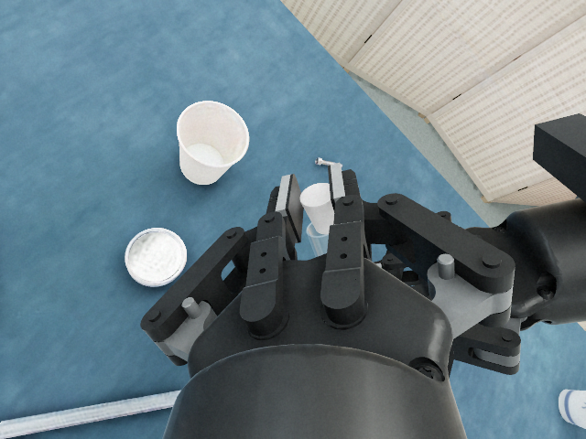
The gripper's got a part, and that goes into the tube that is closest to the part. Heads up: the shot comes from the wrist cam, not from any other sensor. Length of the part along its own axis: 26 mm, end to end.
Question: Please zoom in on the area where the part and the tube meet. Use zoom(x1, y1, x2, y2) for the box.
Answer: zoom(290, 160, 390, 260)
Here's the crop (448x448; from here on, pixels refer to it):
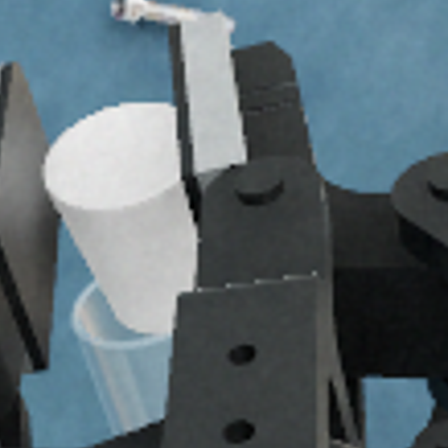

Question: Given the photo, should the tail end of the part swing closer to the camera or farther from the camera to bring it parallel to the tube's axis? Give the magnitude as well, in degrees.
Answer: 9° farther

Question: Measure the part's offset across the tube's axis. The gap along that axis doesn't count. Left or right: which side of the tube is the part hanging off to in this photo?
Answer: right

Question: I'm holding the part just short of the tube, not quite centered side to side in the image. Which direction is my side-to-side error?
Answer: Rightward.

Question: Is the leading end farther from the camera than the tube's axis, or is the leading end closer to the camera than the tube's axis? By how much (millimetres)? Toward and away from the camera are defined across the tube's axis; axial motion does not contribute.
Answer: 8.1 mm closer

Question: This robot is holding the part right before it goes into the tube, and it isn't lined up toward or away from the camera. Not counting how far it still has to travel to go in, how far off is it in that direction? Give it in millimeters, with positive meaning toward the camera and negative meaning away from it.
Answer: +8.1 mm
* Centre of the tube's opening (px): [140, 297]
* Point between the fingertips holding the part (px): [112, 133]
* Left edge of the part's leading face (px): [115, 314]
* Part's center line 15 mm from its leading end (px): [142, 217]
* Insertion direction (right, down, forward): [0.31, 0.80, 0.51]
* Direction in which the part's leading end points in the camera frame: [0.29, 0.71, 0.64]
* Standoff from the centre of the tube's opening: 4.0 mm
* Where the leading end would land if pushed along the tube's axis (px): [175, 320]
